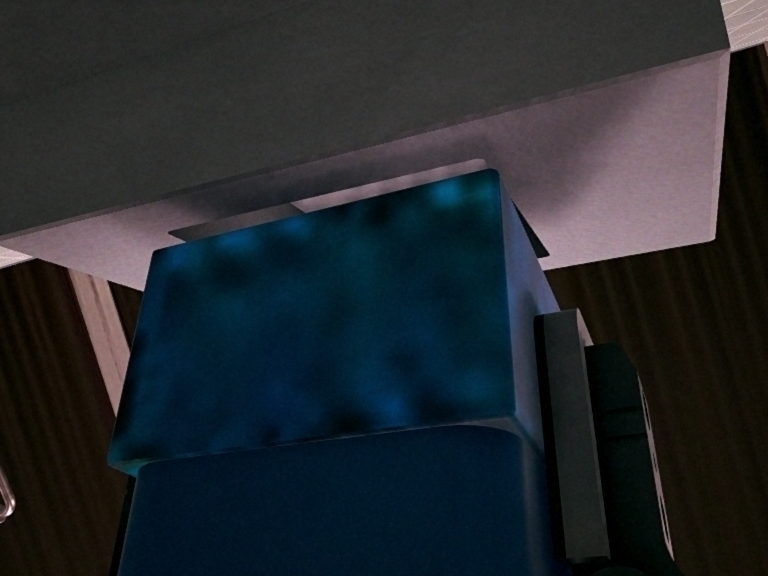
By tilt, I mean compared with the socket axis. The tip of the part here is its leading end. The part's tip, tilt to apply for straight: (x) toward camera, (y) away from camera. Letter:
x

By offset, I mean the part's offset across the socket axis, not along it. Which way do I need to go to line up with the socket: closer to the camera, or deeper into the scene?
Deeper into the scene.

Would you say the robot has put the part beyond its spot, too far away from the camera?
No

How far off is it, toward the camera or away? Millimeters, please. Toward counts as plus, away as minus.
+14 mm

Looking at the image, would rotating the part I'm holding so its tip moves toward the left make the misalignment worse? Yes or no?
No

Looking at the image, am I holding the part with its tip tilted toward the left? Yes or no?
No

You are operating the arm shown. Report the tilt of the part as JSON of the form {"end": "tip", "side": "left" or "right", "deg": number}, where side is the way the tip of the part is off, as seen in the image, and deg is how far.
{"end": "tip", "side": "right", "deg": 5}
